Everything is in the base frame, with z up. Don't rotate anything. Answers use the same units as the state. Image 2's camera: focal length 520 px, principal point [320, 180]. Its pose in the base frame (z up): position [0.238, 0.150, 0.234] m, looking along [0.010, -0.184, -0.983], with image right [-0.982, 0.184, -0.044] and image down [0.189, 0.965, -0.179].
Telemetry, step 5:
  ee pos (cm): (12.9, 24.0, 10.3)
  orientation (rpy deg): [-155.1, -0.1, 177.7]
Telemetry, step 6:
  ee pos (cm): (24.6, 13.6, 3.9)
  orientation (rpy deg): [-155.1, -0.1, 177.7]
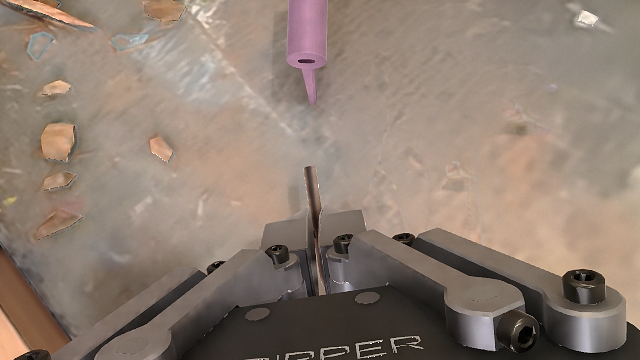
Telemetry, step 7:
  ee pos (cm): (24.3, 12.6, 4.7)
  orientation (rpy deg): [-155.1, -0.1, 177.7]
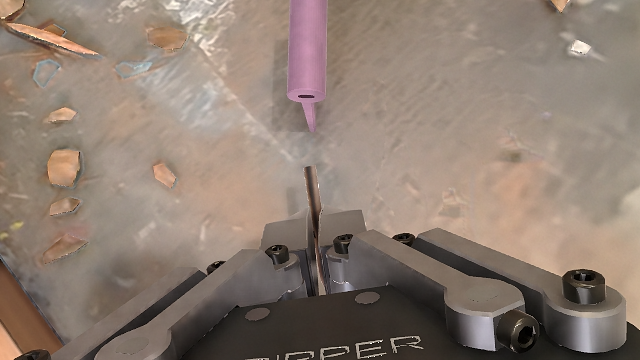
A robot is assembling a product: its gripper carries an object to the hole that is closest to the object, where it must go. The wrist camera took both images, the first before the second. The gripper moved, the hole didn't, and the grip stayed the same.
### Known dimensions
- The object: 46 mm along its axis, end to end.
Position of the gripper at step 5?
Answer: (12.9, 24.0, 10.3)
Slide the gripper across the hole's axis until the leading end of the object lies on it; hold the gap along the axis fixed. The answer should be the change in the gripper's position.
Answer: (0.2, 0.0, 0.0)
